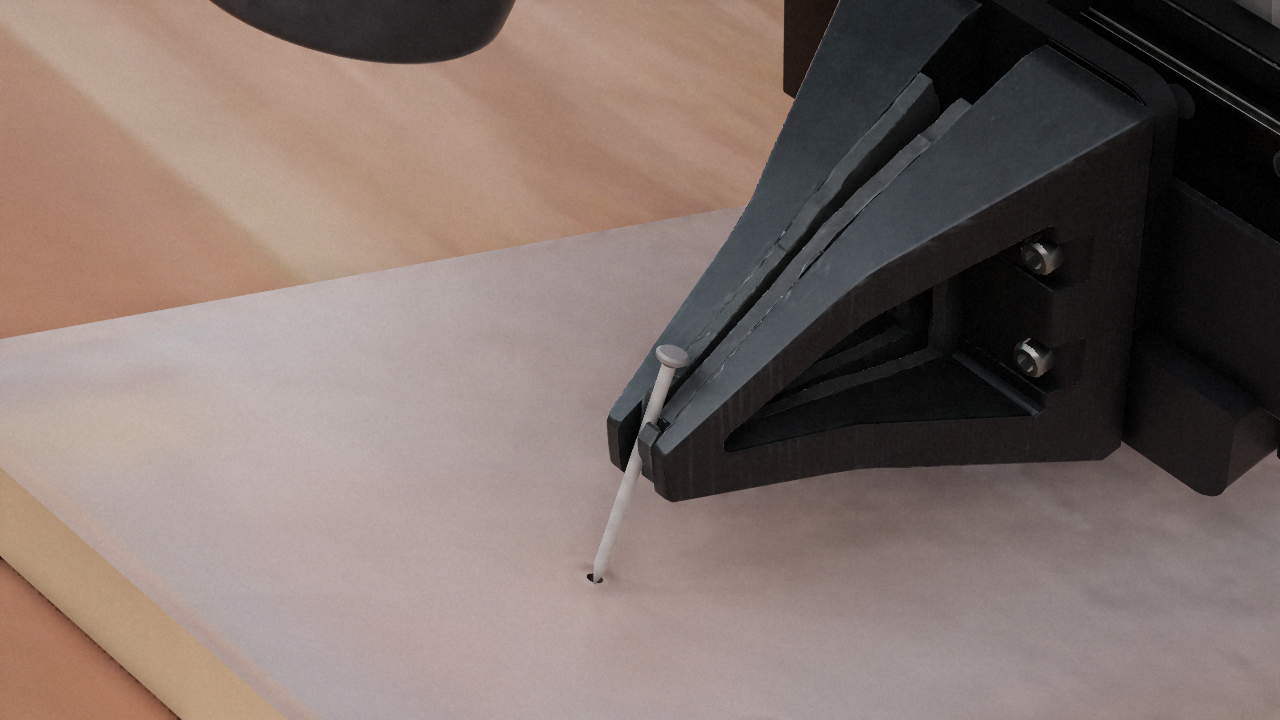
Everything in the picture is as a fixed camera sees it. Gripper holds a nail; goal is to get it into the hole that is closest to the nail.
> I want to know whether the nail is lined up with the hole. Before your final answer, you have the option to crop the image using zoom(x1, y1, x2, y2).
zoom(480, 400, 730, 650)
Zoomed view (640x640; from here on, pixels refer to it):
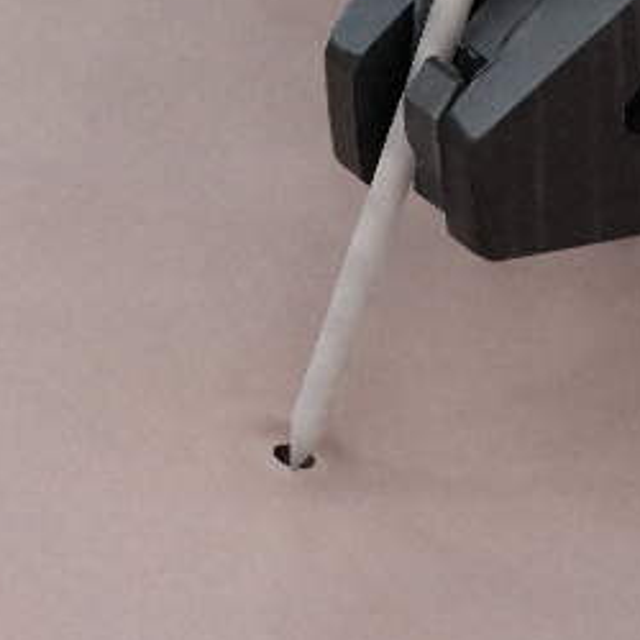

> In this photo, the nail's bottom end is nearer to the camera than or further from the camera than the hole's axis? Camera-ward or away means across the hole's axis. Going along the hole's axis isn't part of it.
Nearer

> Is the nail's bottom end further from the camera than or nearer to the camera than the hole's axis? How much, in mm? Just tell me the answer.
Nearer, 2.3 mm

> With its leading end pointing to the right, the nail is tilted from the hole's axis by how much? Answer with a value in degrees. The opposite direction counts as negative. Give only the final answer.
0

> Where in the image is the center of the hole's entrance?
[294, 456]

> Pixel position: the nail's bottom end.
[293, 470]

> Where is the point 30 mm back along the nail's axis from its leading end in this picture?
[450, 10]

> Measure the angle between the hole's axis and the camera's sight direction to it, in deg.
61°

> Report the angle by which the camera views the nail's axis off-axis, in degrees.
60°

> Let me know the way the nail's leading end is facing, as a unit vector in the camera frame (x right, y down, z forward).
[-0.29, 0.85, 0.45]

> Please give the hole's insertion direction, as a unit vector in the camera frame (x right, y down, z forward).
[-0.28, 0.85, 0.44]

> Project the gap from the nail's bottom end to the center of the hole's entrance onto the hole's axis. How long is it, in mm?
0.5 mm

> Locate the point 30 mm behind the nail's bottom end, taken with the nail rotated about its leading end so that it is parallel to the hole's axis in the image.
[447, 6]

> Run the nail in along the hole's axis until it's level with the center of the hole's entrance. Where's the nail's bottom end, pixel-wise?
[291, 477]

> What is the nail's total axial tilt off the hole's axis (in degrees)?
1°
